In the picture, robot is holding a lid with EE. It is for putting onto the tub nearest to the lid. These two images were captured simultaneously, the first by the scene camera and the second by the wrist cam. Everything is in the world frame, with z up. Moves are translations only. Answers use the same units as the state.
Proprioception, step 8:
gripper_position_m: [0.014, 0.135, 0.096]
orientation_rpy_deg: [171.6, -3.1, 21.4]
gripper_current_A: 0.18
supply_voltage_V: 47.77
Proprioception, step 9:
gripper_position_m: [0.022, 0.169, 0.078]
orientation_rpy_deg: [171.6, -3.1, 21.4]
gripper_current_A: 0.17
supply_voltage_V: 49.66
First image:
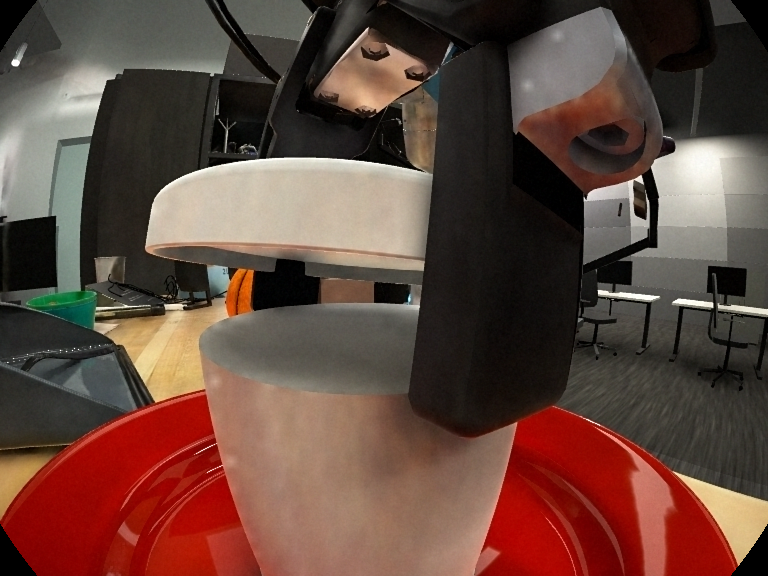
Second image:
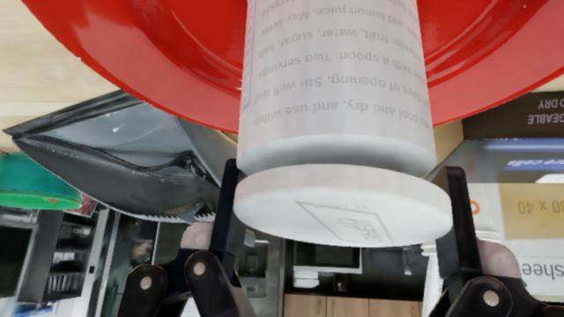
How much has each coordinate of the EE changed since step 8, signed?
[0.008, 0.034, -0.018]
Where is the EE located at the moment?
[0.022, 0.169, 0.078]
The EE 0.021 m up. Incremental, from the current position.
[0.000, 0.000, 0.021]
